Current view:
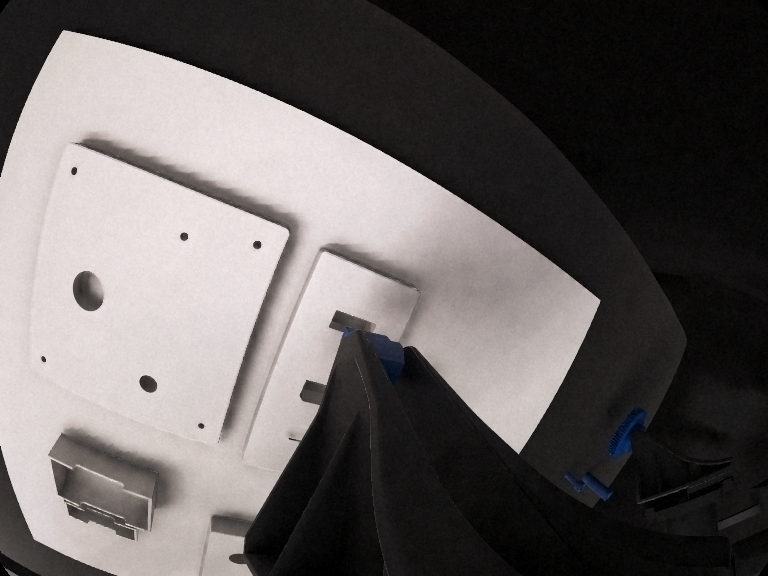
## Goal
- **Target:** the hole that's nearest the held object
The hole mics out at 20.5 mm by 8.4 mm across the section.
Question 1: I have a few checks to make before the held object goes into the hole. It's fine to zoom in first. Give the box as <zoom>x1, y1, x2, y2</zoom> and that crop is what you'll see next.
<zoom>300, 290, 400, 390</zoom>
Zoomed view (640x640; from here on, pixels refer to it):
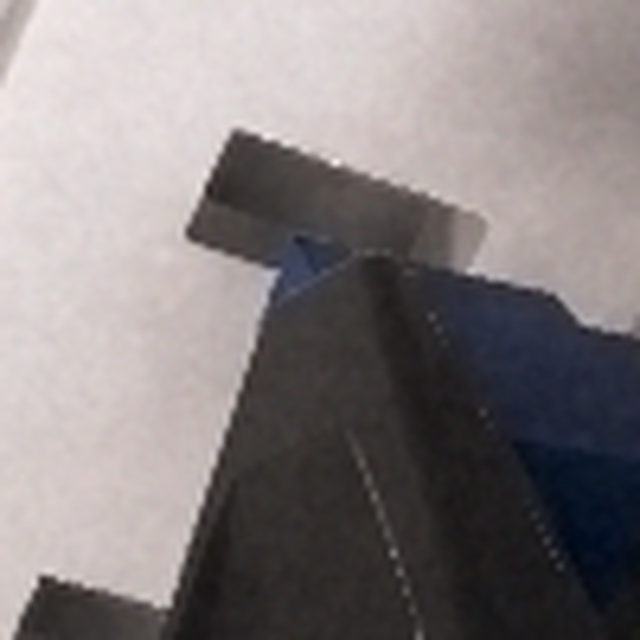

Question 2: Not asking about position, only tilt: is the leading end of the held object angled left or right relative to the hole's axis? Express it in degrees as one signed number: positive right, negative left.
0

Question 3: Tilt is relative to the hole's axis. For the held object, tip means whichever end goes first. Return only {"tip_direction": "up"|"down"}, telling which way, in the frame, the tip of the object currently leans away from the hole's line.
{"tip_direction": "up"}

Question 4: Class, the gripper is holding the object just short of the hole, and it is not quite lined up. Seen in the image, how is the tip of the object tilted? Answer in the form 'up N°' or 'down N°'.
up 2°

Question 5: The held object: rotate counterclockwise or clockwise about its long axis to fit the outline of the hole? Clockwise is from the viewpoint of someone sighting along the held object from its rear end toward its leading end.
Clockwise

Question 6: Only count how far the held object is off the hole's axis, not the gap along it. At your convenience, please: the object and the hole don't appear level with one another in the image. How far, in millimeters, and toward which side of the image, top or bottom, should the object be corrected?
Toward the bottom, 1.6 mm

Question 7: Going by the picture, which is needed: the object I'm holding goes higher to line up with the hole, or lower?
lower

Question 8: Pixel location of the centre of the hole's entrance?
[342, 229]

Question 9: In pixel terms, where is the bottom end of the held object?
[409, 311]

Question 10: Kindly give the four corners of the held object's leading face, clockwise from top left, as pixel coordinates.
[290, 233], [555, 293], [520, 382], [257, 329]

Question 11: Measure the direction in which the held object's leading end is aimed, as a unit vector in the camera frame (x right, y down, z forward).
[-0.34, -0.29, 0.90]

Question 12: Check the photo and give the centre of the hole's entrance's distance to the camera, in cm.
14.3 cm

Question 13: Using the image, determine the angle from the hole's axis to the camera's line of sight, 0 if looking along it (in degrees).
26

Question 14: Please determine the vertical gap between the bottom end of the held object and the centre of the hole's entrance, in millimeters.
18.1

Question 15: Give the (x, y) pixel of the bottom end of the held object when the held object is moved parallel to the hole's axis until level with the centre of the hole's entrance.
[334, 208]
